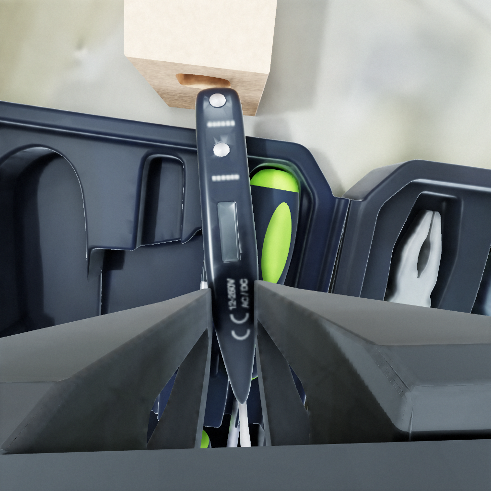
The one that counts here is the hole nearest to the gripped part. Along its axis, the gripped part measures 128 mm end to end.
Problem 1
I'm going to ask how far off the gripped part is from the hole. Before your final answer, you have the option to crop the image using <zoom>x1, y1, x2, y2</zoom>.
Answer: <zoom>20, 0, 320, 300</zoom>
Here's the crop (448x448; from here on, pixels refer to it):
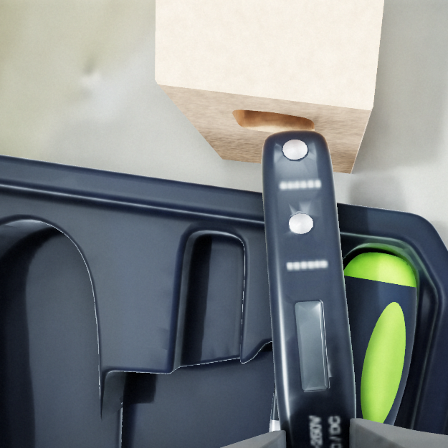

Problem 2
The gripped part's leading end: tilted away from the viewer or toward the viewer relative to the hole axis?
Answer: away

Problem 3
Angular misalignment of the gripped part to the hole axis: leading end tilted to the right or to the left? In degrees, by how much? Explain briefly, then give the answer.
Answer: Leading end at [294, 134]
50 mm back along its center line: [313, 366]
If it were straight, that would be at [278, 362]
The difference has a component of 33.8 px to the right
At about 4.33 px/mm, that's 33.8 / 4.33 = 7.8 mm
Its back end leans asin(7.8 / 50) = 9° that way, so its leading end points to the left
Answer: 9° left

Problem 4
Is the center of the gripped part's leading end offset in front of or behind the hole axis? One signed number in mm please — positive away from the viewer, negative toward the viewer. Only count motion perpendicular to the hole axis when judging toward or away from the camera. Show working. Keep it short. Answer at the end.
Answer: Leading end at [294, 134], hole at [275, 123]
Gap along the axis ≈ 3.1 mm
Pushed straight in, it lands at [295, 119]
Its miss has a component of 7.0 px toward the viewer
Scale that way ≈ 1.51 px/mm
Offset = 7.0 / 1.51 = 4.6 mm
Answer: -4.6
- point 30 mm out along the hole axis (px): [266, 261]
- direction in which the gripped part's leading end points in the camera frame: [-0.08, -0.99, -0.10]
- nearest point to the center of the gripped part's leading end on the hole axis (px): [274, 138]
